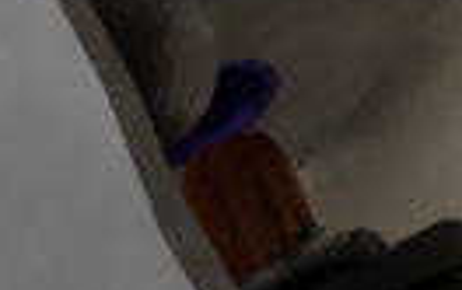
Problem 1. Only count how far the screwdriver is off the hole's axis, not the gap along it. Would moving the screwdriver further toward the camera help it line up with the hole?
Yes
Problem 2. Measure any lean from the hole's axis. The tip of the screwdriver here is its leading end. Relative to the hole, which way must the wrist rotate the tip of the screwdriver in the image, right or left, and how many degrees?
Left, 6.9 degrees
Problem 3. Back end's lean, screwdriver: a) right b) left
b
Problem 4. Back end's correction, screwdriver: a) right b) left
a
